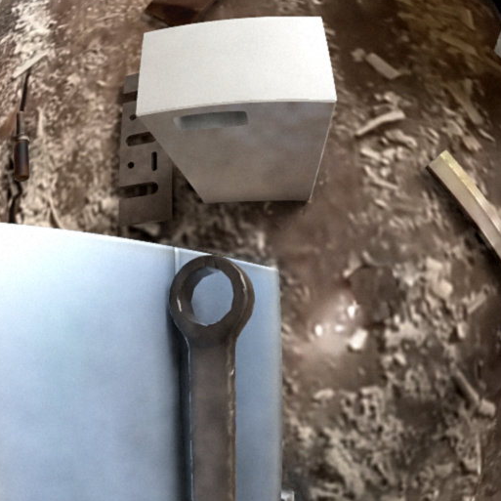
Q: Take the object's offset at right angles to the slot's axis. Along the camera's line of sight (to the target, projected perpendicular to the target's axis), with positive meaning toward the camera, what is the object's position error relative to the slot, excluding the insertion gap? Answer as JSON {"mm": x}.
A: {"mm": 8.2}
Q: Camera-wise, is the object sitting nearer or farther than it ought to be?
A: nearer
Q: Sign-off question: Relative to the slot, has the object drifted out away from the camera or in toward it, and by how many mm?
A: In toward the camera, 8.2 mm
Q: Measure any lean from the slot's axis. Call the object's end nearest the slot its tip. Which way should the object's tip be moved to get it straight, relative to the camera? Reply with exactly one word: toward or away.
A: toward
